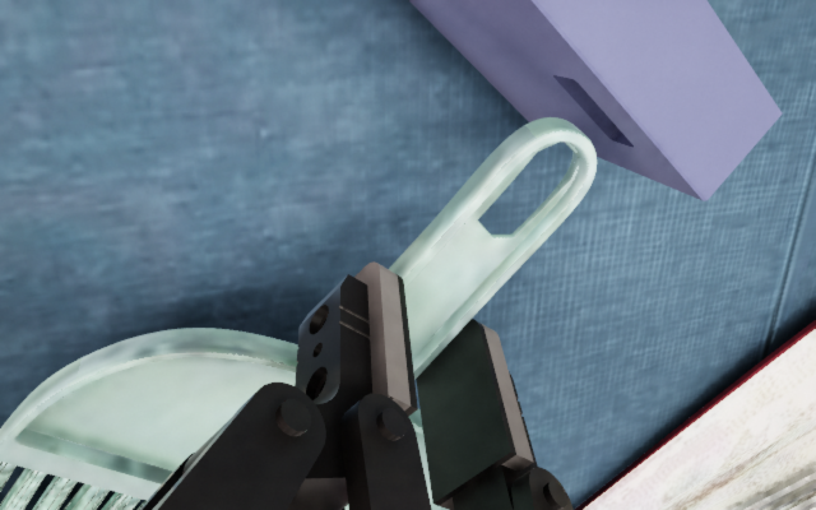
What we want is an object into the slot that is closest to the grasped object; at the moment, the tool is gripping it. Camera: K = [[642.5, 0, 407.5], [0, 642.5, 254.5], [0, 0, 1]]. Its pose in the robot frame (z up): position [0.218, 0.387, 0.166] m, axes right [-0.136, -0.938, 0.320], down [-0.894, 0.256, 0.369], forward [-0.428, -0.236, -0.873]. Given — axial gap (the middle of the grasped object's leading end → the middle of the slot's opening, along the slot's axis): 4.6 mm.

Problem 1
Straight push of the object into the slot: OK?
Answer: No. Swing the object's back end 2 degrees right and 13 degrees closer to the camera, pivoting on its leading end. Then slide it straight in.
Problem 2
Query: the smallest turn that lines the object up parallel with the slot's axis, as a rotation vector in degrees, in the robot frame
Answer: [9, 8, -5]
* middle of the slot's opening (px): [594, 111]
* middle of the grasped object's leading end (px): [580, 130]
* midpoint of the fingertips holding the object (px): [411, 341]
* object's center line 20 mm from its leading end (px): [515, 202]
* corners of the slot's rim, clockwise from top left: [550, 73], [575, 80], [636, 149], [610, 139]
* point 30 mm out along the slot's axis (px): [500, 224]
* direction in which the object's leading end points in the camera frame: [0.62, -0.72, -0.31]
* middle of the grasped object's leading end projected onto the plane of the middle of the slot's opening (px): [594, 112]
